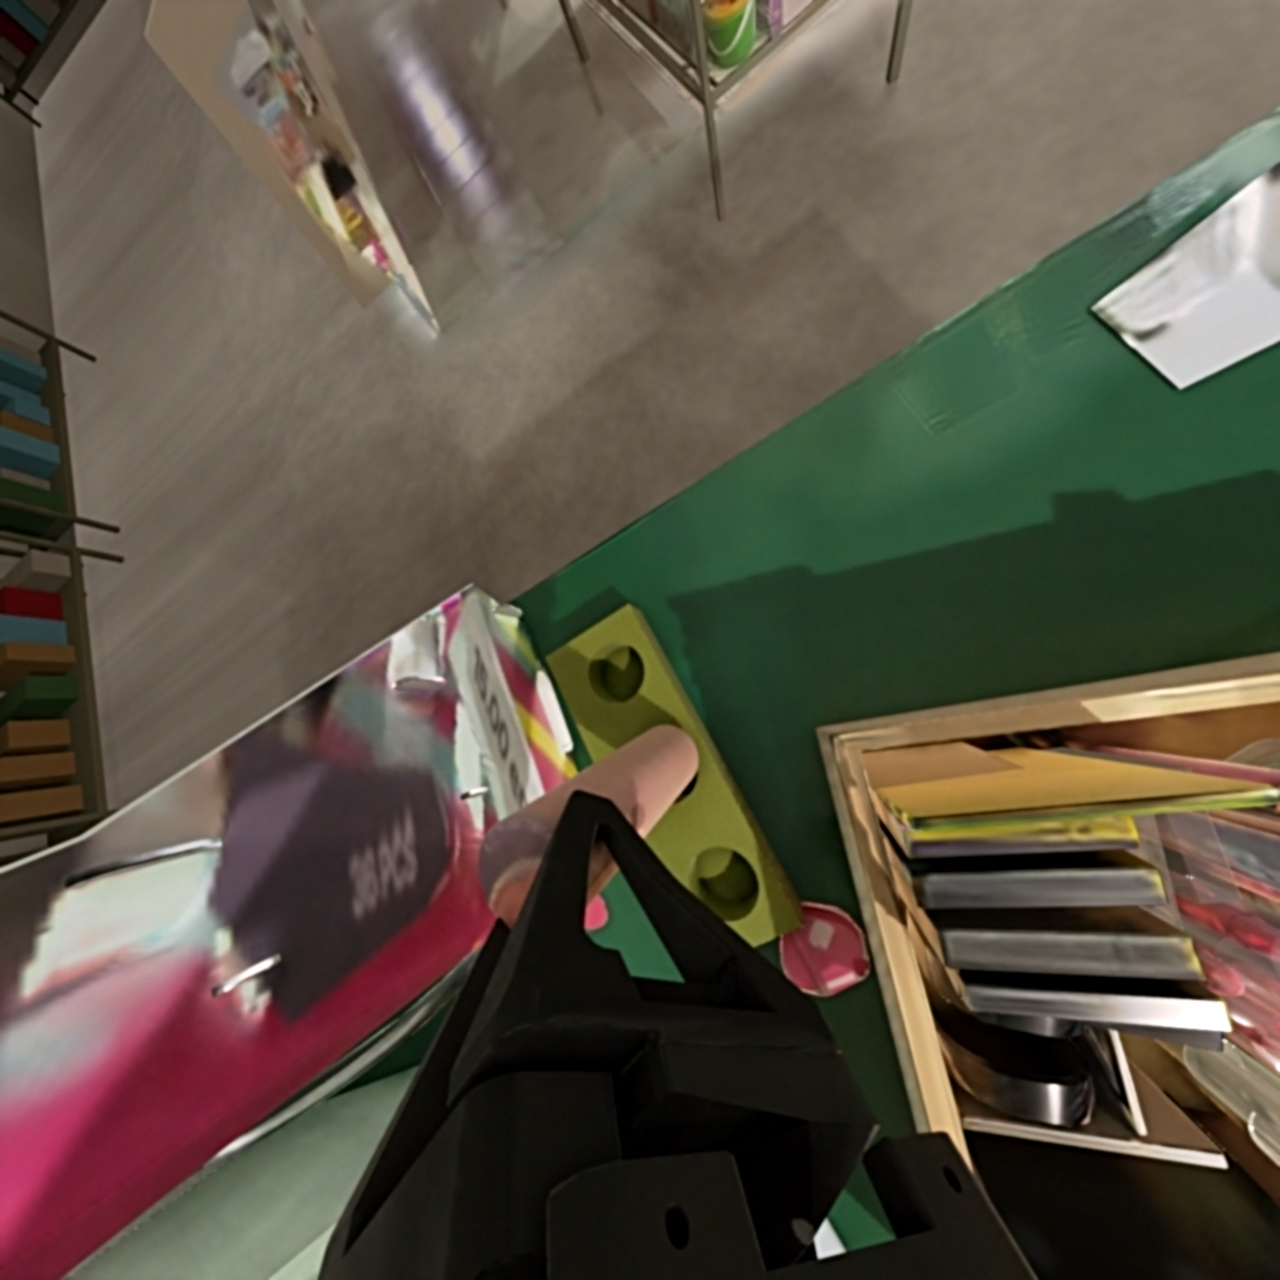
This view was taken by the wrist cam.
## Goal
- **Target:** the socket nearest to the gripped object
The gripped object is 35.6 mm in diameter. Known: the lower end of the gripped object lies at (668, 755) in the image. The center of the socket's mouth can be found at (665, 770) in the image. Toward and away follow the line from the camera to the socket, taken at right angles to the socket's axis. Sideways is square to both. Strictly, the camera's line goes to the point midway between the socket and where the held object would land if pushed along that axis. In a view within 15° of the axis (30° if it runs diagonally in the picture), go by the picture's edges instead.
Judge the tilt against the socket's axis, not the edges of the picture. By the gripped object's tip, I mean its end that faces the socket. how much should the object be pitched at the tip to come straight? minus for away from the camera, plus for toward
-8°

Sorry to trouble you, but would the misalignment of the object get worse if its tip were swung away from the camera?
No

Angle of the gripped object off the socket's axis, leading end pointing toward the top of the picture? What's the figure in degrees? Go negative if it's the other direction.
5

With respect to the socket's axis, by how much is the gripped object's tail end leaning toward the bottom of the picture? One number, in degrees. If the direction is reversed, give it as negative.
5

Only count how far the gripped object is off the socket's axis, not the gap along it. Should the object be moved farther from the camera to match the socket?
Yes

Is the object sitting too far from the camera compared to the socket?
No

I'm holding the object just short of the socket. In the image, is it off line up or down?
up

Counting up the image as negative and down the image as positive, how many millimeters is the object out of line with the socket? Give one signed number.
-6.2 mm

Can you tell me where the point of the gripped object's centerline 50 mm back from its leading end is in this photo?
(633, 785)

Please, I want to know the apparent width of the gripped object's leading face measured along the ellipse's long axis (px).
65 px

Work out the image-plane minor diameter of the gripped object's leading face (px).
57 px

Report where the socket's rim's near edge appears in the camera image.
(692, 754)

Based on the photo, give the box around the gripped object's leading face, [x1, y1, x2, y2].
[639, 724, 698, 787]

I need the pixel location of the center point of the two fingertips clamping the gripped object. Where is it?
(565, 834)

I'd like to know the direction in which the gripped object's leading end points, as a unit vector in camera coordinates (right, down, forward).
[0.38, -0.02, 0.92]

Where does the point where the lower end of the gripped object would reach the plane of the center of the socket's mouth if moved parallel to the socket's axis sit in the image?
(671, 753)
